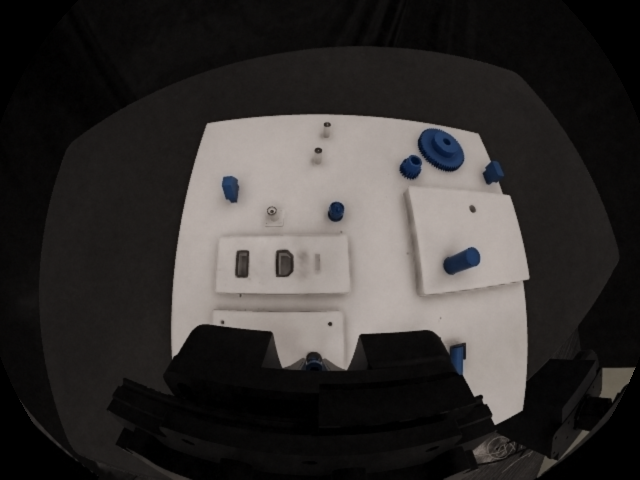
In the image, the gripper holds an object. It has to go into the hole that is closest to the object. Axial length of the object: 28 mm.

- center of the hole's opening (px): [313, 359]
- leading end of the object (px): [314, 362]
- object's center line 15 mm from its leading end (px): [313, 366]
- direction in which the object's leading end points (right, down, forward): [-0.01, 0.32, 0.95]
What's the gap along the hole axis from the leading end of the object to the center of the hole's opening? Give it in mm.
Unclear when looking along the axis: about 0 to 14 mm. A look from the side would settle it.
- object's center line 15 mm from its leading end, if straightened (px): [314, 367]
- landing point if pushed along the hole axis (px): [314, 361]
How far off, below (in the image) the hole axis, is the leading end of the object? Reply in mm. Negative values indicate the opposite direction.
1.7
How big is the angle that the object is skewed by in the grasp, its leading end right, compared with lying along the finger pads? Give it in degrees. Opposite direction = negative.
0.6
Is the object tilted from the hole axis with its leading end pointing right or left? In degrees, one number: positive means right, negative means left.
0.9
